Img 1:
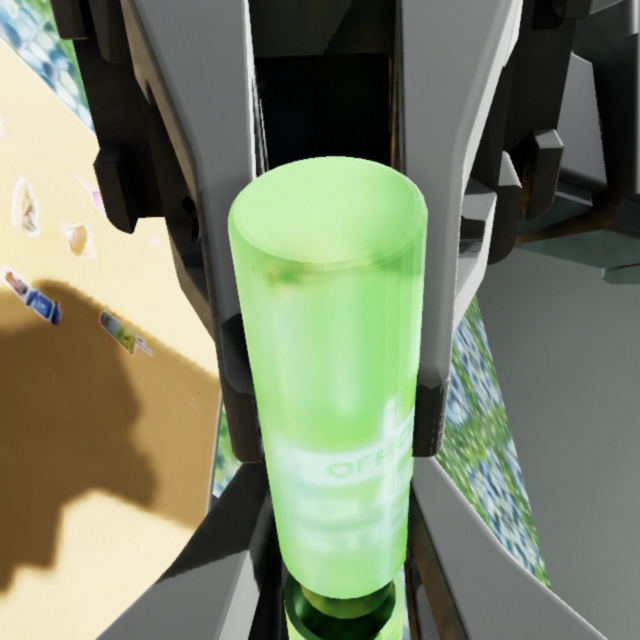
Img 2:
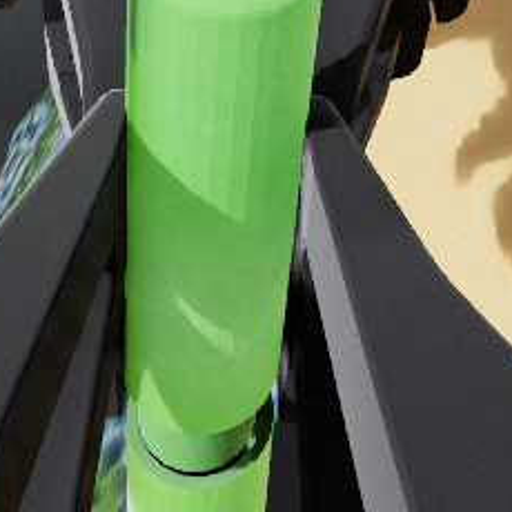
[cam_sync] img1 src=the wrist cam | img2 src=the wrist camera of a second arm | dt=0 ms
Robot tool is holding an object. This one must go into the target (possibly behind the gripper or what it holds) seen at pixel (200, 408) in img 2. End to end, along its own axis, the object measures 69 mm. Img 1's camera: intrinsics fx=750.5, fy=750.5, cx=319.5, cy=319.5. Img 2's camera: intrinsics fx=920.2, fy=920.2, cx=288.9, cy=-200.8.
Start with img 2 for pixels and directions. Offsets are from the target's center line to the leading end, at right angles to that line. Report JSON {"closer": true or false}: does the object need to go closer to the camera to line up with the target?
{"closer": false}
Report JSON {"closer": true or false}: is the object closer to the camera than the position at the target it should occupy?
{"closer": true}
